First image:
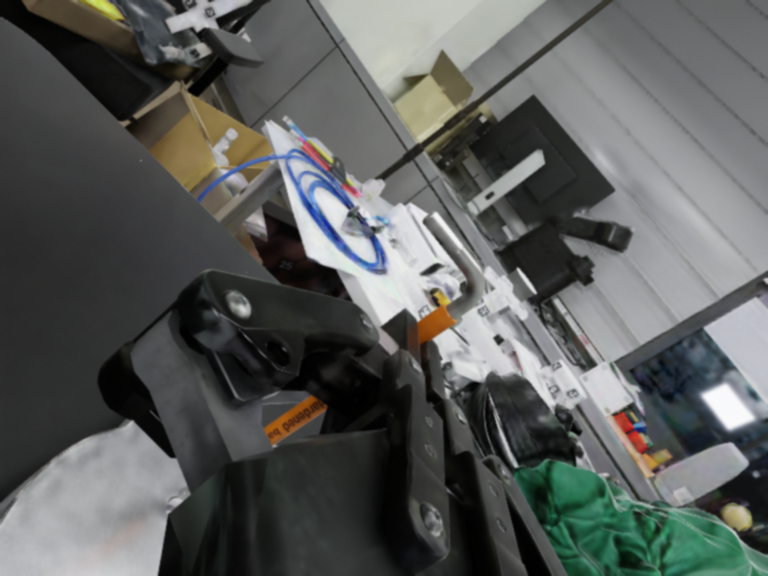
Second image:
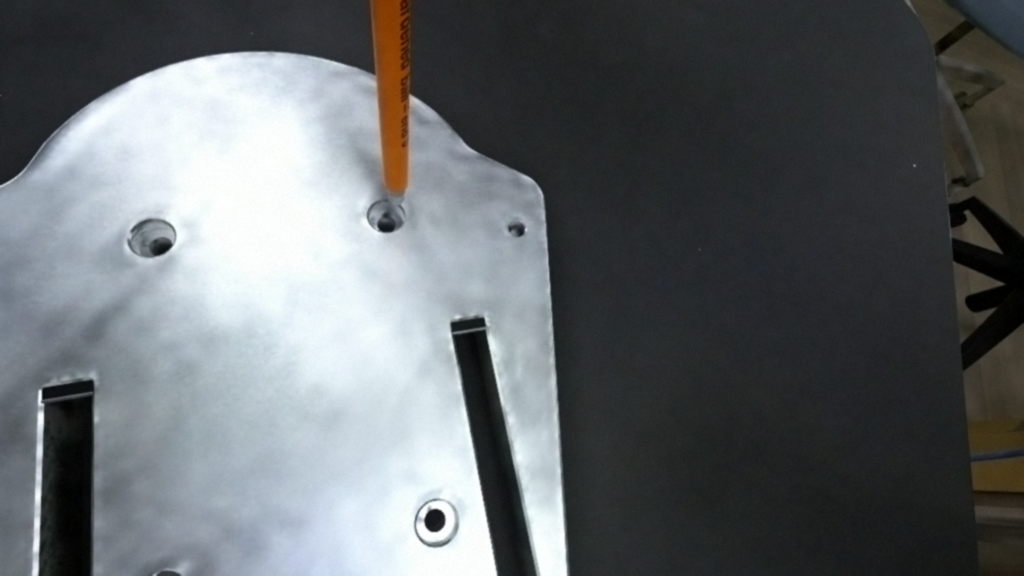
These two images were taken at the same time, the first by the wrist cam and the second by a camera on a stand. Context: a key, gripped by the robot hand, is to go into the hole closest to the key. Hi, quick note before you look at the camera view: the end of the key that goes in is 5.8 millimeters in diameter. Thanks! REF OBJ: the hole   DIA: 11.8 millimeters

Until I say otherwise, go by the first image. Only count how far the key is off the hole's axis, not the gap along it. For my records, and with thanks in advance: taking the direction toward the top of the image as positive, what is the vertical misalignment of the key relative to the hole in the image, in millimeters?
+5 mm

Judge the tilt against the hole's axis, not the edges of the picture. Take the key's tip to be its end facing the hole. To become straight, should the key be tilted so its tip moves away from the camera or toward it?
It should be tilted so its tip moves toward the camera.

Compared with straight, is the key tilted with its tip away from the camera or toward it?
It's tilted with its tip away from the camera.
